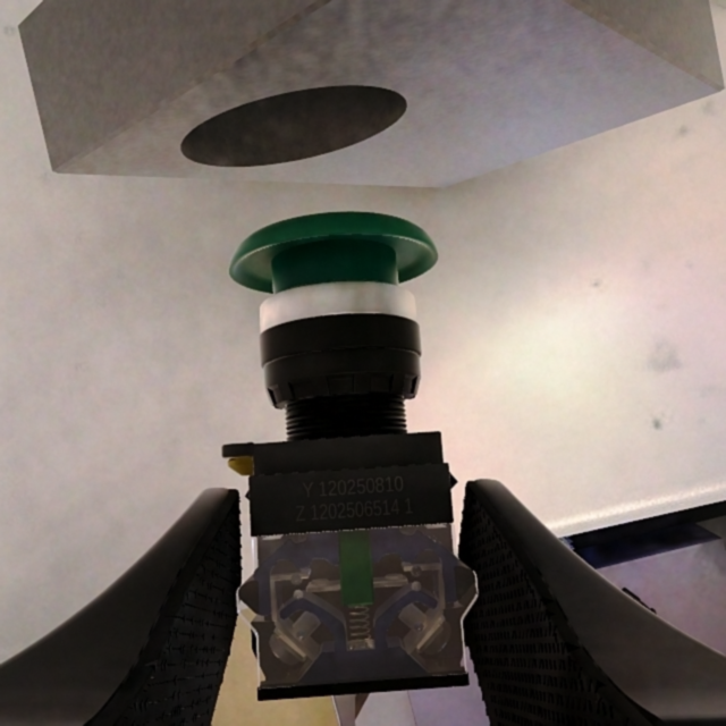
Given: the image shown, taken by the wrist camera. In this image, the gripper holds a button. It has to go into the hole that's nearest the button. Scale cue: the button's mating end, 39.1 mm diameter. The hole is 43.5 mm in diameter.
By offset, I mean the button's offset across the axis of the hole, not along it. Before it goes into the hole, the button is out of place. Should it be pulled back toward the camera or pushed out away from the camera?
Pushed out

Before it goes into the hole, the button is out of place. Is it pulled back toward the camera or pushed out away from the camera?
Pulled back

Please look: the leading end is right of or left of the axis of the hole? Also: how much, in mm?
3.0 mm right

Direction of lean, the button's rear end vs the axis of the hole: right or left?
Left

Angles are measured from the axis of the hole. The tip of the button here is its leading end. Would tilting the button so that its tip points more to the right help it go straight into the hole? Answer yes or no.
no

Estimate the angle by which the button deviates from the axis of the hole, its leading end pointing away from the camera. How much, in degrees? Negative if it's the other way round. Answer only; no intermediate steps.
12

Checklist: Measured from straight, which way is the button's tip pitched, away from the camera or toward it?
The tip is pitched 12° away from the camera.

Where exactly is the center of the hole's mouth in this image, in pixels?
(295, 131)

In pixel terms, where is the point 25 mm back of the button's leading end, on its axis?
(342, 369)

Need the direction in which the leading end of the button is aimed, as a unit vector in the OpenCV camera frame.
[-0.07, -0.98, 0.16]

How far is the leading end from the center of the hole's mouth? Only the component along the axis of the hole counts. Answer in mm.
21.8 mm

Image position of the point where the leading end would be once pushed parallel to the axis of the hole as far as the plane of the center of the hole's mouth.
(309, 124)

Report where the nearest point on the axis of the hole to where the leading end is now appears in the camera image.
(319, 244)

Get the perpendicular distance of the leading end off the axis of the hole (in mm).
3.8
